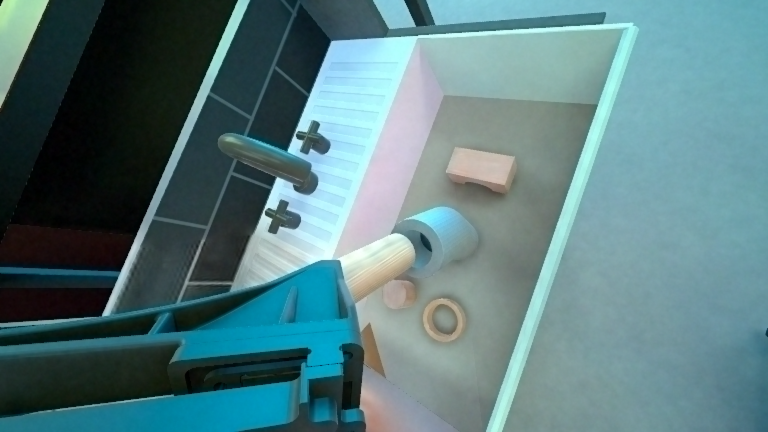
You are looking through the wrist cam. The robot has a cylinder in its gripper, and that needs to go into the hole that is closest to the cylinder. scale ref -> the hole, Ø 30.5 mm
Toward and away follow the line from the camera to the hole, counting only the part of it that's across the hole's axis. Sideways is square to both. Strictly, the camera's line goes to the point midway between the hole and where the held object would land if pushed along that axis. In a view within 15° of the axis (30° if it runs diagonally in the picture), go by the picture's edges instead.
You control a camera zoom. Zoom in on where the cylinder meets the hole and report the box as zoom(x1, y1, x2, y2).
zoom(330, 190, 460, 320)
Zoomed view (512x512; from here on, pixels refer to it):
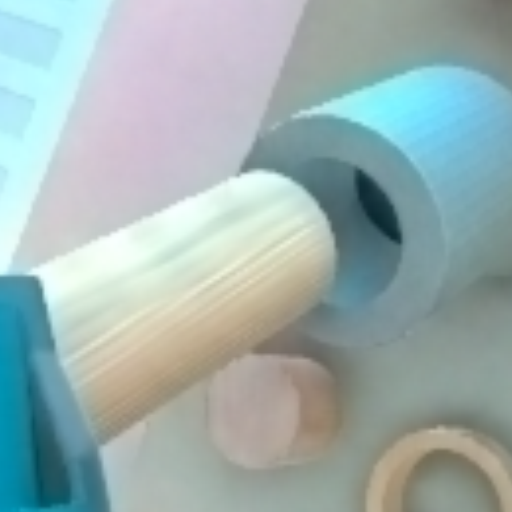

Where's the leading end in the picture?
(273, 242)

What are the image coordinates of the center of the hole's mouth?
(332, 232)

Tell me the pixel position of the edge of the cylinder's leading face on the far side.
(226, 269)

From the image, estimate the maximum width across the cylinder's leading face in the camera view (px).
149

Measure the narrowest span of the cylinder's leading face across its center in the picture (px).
112

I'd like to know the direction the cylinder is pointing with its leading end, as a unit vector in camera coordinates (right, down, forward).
[0.61, -0.22, 0.76]

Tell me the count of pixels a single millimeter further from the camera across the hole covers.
4.2

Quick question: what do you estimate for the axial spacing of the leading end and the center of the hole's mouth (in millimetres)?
7

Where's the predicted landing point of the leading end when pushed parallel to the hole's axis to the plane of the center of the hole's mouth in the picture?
(290, 233)

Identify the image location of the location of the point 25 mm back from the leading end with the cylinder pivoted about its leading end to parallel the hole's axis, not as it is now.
(200, 282)

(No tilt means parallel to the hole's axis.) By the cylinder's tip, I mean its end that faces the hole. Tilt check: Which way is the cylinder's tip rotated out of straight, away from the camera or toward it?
The tip is rotated 4° toward the camera.

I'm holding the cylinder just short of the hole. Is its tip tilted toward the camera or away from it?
Toward the camera.

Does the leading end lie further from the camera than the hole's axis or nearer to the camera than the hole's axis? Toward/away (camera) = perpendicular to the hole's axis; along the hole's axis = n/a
Further

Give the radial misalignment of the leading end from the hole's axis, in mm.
10
